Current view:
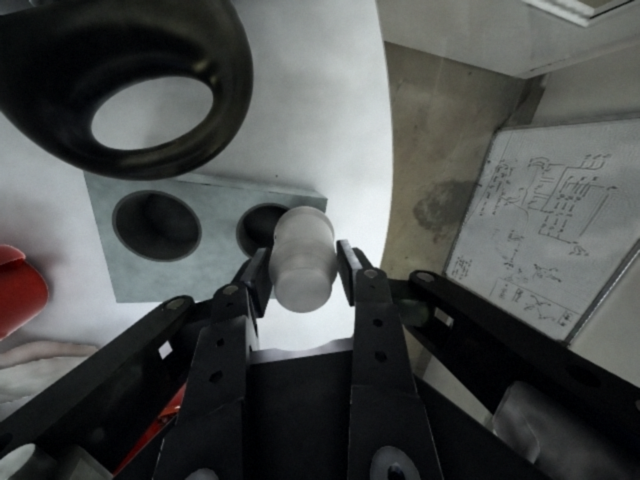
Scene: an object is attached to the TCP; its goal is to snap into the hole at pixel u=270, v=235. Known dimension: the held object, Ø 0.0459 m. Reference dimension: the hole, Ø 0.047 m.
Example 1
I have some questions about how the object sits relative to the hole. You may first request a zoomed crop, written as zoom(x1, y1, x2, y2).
zoom(200, 130, 390, 320)
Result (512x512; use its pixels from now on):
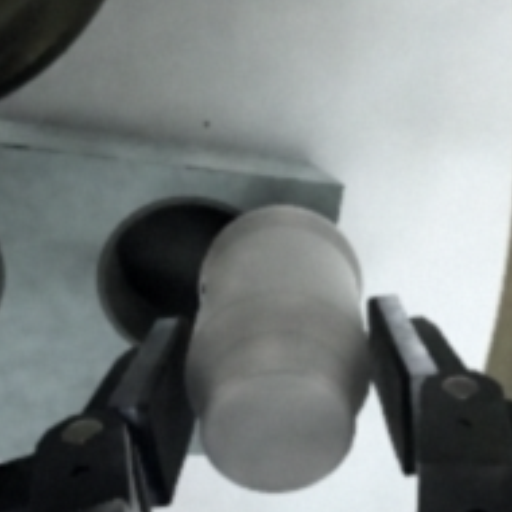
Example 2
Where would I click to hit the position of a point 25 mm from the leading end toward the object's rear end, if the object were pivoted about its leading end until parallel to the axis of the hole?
(298, 318)
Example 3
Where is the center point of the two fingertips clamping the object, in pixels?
(281, 337)
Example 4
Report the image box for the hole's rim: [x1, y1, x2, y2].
[104, 203, 271, 356]
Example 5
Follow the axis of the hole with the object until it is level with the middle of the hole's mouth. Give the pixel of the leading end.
(279, 276)
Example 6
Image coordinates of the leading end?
(281, 282)
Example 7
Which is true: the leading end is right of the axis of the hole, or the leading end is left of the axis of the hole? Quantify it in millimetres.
right, 25 mm
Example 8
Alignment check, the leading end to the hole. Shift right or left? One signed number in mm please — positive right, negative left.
-25
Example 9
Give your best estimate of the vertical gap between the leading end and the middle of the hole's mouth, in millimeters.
5 mm
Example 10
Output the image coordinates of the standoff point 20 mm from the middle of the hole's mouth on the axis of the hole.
(192, 312)
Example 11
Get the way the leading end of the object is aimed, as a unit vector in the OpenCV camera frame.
[-0.08, -0.39, 0.92]
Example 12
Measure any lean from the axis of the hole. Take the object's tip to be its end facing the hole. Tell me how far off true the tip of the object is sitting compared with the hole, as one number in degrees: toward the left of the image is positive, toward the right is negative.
-9°
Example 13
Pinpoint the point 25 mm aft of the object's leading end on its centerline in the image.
(282, 319)
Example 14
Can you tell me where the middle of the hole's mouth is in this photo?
(191, 284)
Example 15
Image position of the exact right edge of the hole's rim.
(270, 265)
